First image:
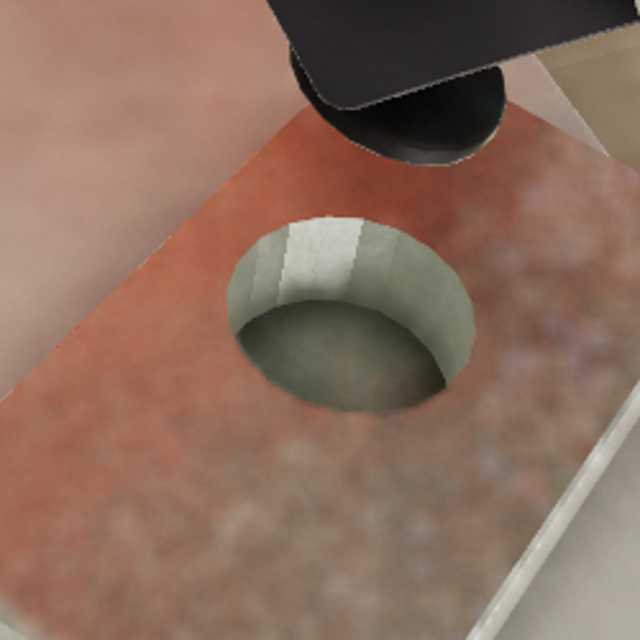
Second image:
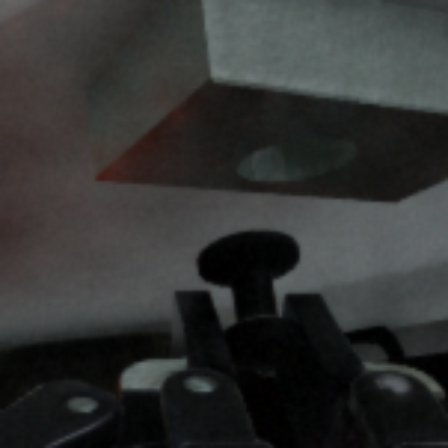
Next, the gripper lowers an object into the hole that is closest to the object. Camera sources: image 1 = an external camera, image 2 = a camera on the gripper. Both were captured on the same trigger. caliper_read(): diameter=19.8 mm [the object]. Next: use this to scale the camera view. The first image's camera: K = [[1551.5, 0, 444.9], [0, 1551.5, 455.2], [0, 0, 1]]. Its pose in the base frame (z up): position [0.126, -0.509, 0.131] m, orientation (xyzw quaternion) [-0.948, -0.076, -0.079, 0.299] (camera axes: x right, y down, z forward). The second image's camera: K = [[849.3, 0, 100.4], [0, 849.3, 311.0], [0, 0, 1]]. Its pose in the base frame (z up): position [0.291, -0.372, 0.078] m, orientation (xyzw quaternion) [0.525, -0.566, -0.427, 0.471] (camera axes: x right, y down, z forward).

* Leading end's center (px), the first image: (392, 83)
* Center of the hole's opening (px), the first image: (352, 311)
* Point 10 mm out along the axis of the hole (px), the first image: (369, 239)
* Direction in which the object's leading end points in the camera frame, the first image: [-0.40, 0.51, 0.77]
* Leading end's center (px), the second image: (246, 252)
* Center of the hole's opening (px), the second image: (296, 161)
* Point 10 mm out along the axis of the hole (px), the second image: (303, 209)
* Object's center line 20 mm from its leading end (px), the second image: (262, 348)
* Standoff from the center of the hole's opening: 18 mm
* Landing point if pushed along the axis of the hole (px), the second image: (236, 167)
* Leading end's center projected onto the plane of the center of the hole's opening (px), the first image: (362, 217)
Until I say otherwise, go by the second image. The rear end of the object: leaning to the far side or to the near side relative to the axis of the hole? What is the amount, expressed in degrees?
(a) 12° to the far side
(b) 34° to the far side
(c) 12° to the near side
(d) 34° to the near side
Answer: c
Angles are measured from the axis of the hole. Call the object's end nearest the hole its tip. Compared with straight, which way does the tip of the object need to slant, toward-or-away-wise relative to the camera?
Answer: Toward the camera
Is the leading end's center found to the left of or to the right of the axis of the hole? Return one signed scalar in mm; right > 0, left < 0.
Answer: -12
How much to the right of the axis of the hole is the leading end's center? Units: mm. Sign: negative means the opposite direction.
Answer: -12
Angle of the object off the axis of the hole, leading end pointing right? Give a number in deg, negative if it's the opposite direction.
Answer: -2
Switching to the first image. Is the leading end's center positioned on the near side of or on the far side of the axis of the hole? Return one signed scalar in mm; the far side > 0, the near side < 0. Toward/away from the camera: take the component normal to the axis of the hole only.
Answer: 12
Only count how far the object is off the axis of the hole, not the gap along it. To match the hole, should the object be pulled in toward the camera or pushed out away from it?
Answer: Pulled in
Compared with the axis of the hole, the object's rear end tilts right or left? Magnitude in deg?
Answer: Right, 12°
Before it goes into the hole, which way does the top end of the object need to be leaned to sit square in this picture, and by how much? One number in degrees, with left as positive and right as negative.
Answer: 12°
